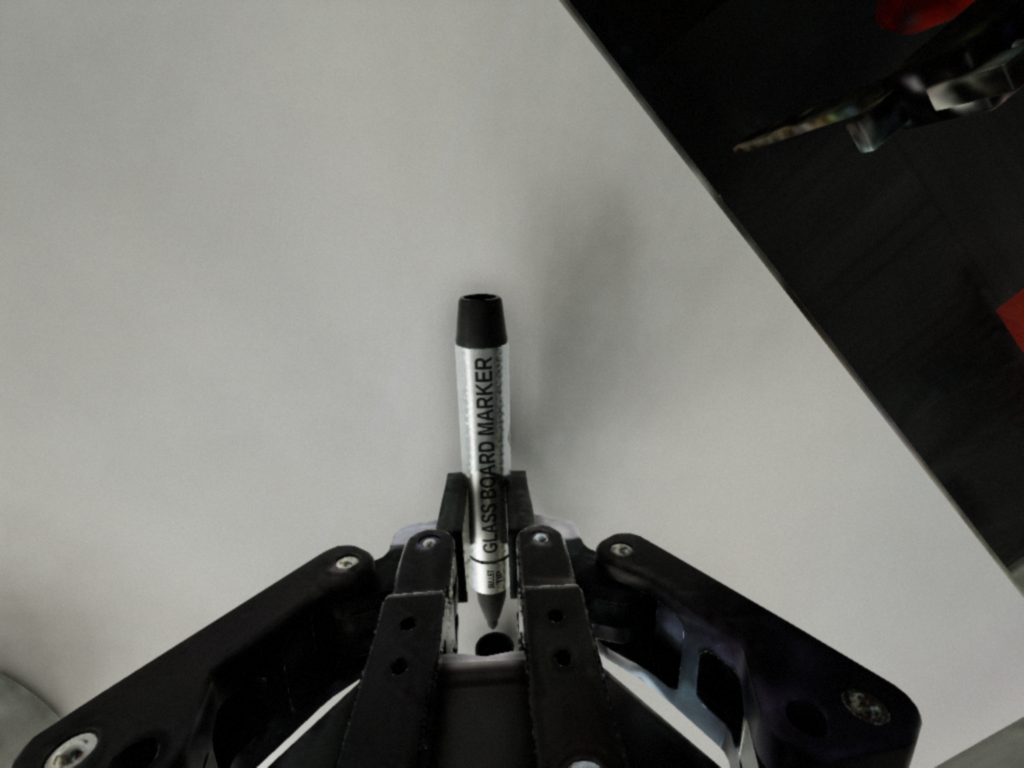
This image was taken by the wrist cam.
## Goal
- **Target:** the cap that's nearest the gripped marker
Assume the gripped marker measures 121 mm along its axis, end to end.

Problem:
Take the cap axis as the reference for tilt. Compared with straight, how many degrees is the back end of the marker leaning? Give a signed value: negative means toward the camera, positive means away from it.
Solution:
-3°
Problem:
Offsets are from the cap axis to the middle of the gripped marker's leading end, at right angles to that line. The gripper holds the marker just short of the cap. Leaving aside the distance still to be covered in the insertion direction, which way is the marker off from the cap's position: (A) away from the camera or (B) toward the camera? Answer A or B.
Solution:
B
